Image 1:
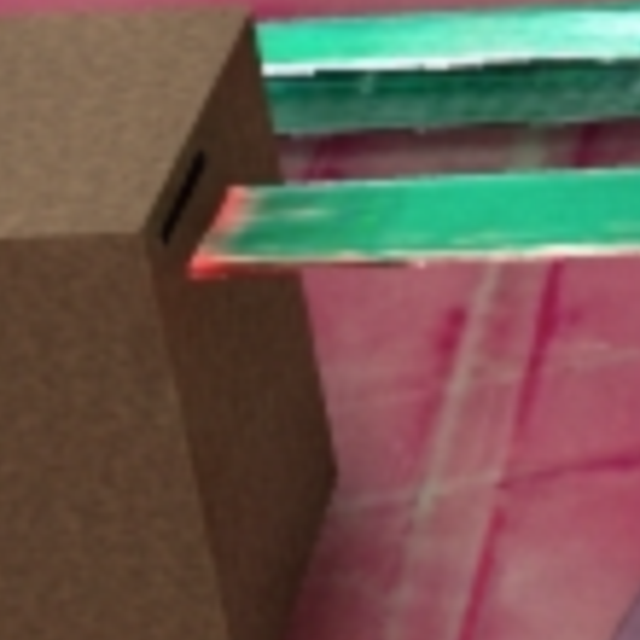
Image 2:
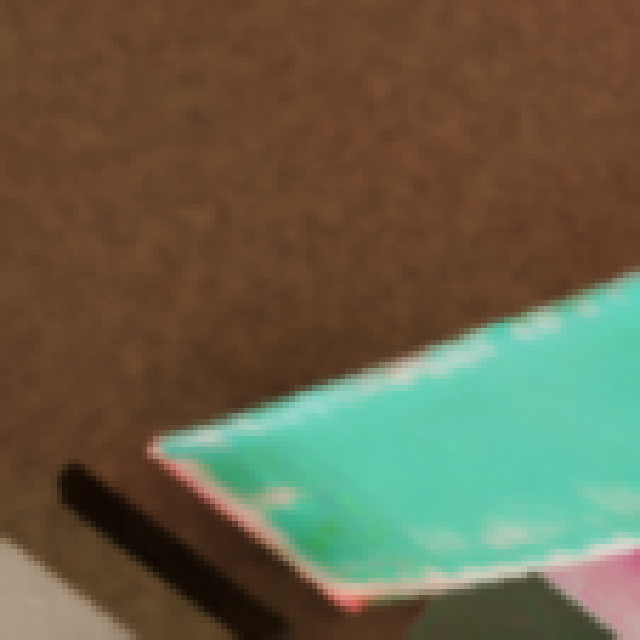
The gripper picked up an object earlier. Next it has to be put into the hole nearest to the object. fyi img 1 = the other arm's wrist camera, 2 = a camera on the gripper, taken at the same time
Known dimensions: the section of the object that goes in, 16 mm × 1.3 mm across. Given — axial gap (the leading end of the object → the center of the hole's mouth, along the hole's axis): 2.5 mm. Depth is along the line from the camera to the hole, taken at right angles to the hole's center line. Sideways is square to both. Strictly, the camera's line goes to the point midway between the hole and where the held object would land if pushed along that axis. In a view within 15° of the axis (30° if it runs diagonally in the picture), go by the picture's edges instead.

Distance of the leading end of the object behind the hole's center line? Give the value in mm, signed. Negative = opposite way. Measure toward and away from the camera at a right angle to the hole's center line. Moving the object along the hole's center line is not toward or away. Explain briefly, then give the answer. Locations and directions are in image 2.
Image 2: leading end at [253, 525], hole at [176, 564]
Image 1: leading end at [209, 231], hole at [183, 195]
Let g be the gap along the axis, d the offset away from image 2's camera, and s the offset downward in image 2
s ≈ 0.4 mm
In image 2 it looks 4.4 mm out along the axis: 0.31 g + 0.95 d = 4.4
In image 1 it looks 2.5 mm out along the axis: 0.95 g + 0.06 d - 0.29 s = 2.5
Solving: g = 2.5 mm, d = 3.8 mm
Answer: 3.8
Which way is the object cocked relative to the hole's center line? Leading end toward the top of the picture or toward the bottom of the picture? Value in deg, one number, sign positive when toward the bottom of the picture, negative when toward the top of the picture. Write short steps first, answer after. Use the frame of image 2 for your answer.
Leading end at [253, 525]
30 mm back along its center line: [437, 455]
If it were straight, that would be at [431, 416]
The difference has a component of 36.8 px toward the bottom of the picture
At about 18.8 px/mm, that's 36.8 / 18.8 = 2.0 mm
Its rear end leans asin(2.0 / 30) = 4° that way, so its leading end points toward the top of the picture
Answer: -4
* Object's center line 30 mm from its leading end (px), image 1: [492, 215]
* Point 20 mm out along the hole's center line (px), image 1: [376, 186]
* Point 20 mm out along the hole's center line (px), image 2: [286, 496]
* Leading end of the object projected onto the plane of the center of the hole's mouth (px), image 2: [239, 534]
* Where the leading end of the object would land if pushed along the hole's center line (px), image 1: [185, 232]
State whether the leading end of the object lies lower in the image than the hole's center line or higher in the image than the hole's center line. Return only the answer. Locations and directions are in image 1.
Lower
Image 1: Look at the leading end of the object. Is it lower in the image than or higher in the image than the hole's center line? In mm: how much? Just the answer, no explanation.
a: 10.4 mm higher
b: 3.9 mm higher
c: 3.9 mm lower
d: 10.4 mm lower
c
